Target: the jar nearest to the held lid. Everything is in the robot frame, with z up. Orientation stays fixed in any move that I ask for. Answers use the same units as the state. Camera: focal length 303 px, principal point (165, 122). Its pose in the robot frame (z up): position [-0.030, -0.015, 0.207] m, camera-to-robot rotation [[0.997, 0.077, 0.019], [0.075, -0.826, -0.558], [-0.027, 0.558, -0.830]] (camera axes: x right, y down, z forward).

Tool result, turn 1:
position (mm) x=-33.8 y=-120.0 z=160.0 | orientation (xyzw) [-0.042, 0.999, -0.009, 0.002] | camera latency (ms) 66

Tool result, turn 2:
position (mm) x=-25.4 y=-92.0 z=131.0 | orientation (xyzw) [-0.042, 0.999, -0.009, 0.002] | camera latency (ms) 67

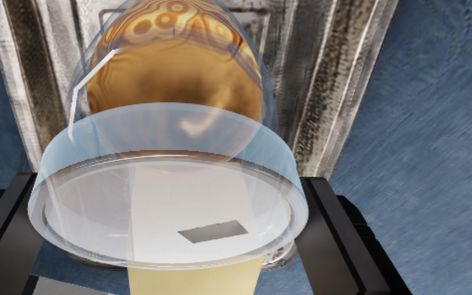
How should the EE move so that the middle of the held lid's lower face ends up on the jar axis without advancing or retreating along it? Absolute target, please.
x=-25.7 y=-82.9 z=131.0
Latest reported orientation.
[-0.042, 0.999, -0.009, 0.002]
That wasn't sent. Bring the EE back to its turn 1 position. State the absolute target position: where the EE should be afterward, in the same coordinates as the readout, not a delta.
x=-33.8 y=-120.0 z=160.0
